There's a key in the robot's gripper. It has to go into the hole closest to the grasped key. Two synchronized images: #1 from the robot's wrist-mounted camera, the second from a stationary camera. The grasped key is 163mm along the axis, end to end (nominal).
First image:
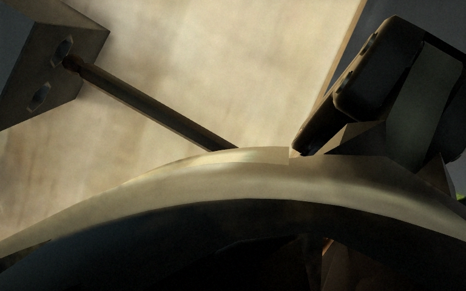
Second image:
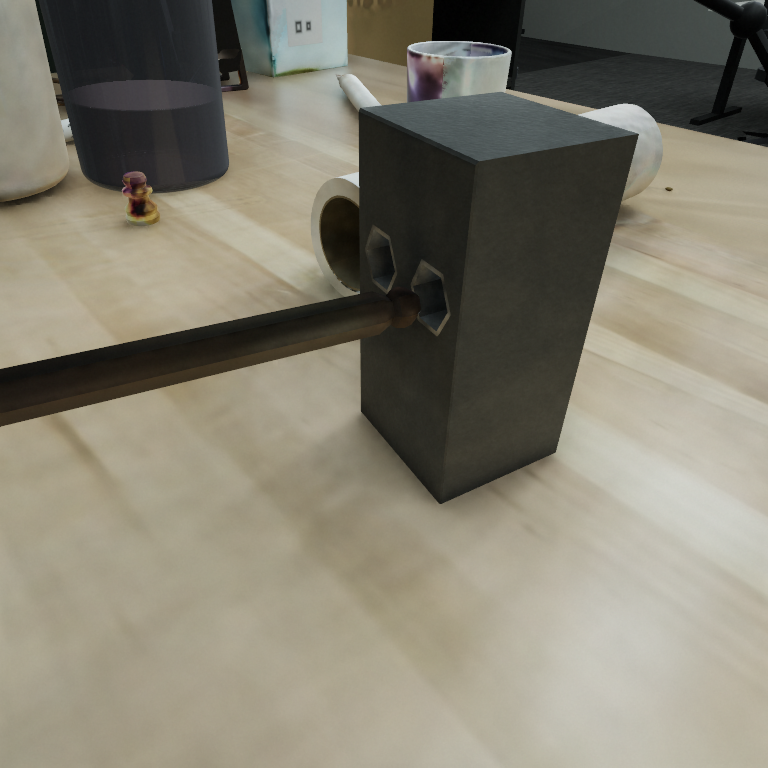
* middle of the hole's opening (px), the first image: [62, 51]
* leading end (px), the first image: [65, 59]
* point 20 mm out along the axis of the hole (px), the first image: [104, 76]
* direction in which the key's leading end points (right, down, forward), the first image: [-0.85, -0.50, -0.15]
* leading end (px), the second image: [414, 304]
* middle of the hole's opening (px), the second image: [429, 298]
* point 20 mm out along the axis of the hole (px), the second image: [354, 319]
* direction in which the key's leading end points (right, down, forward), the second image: [0.86, -0.25, 0.46]
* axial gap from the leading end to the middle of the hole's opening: 2.0 mm
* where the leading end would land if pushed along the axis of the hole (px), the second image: [421, 302]
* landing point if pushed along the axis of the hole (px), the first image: [61, 57]

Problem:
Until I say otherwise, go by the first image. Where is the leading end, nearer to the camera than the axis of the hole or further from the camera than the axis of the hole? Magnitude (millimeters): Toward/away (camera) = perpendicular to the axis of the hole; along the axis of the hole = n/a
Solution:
further, 3.2 mm

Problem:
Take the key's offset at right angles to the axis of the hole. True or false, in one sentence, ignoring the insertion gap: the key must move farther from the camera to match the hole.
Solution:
False, it must not move farther from the camera.

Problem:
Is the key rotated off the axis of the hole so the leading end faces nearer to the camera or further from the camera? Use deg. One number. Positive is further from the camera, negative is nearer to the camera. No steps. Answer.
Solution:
+4

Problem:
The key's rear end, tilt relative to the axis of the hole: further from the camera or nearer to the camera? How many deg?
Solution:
nearer, 4°
